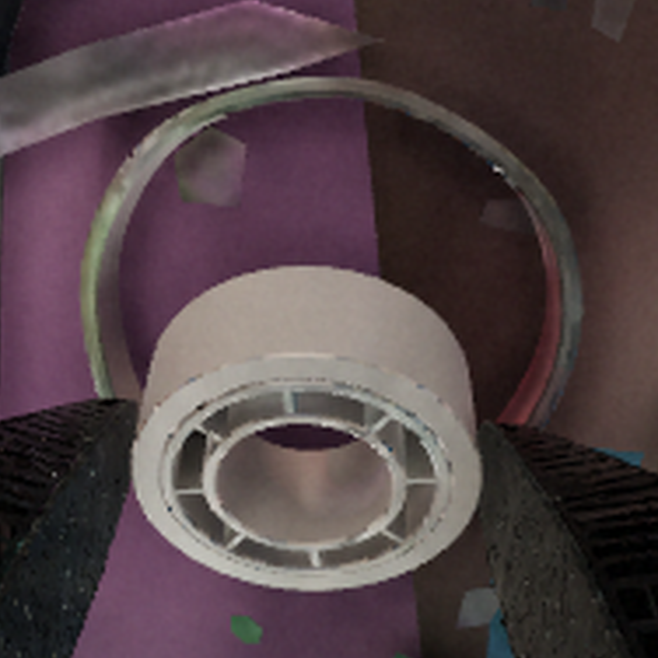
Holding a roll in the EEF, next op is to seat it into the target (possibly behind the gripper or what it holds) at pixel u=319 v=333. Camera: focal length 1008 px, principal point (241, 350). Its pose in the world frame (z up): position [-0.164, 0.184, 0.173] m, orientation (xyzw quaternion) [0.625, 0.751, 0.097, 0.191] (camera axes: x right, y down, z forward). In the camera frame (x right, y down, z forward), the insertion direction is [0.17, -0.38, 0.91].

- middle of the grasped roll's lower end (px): (307, 393)
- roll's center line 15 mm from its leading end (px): (304, 460)
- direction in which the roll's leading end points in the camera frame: [0.08, -0.65, 0.75]
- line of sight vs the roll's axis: 43.3°
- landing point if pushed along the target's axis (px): (315, 363)
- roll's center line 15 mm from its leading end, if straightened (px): (297, 435)
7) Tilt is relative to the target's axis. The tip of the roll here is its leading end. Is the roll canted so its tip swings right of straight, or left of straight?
Left
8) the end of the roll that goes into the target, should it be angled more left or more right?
right
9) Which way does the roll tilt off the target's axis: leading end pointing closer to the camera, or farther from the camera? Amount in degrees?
16.8° closer
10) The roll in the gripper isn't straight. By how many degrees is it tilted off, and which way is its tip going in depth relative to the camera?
16.8°, tip toward the camera
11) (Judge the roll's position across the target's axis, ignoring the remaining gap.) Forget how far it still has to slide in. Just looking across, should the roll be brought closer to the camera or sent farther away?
closer
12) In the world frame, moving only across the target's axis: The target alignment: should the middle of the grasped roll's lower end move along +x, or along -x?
-x
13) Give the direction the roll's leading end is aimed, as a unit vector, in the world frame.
[-0.29, -0.13, -0.95]
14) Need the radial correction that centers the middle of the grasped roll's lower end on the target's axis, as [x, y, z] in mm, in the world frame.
[-5.8, -0.2, 0.0]
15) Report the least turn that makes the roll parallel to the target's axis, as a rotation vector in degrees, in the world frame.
[7, -17, 0]
